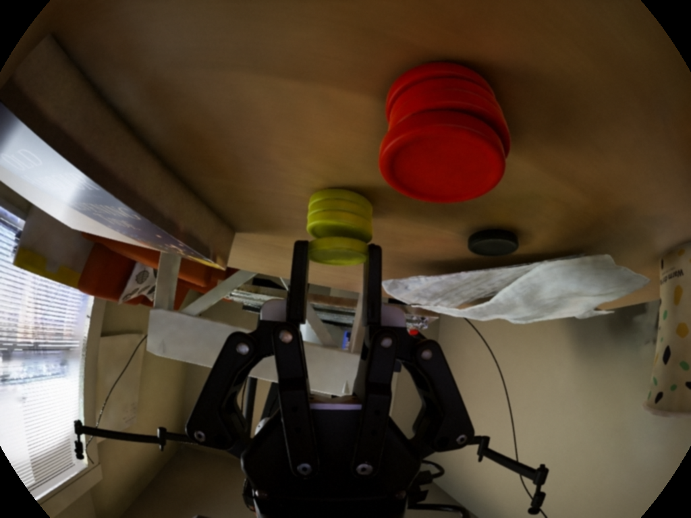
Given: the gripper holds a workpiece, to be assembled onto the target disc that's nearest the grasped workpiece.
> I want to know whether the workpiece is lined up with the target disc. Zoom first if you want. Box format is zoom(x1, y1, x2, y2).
zoom(270, 170, 400, 300)
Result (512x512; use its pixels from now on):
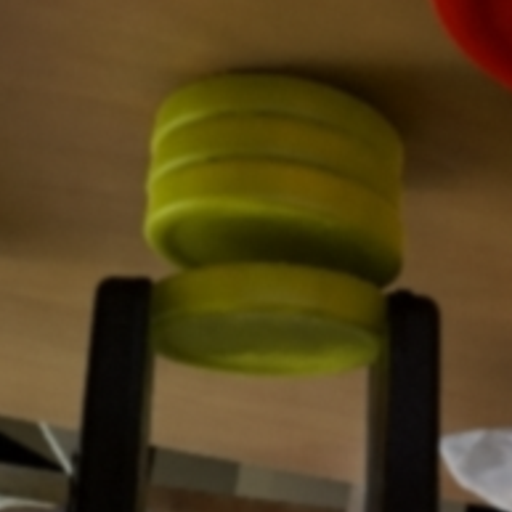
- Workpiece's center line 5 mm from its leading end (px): [266, 342]
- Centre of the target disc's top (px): [271, 258]
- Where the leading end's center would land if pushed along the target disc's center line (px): [272, 274]
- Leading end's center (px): [267, 304]
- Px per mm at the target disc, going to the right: 8.2
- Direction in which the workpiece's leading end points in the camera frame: [0.03, -0.96, 0.27]
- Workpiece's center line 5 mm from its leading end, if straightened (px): [261, 341]

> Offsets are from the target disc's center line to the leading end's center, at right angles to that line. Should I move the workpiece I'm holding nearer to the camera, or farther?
I should move it nearer.

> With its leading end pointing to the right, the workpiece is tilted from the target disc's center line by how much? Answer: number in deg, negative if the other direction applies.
-7

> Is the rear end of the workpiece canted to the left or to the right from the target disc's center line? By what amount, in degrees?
Right, 7 degrees
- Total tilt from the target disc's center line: 7 degrees
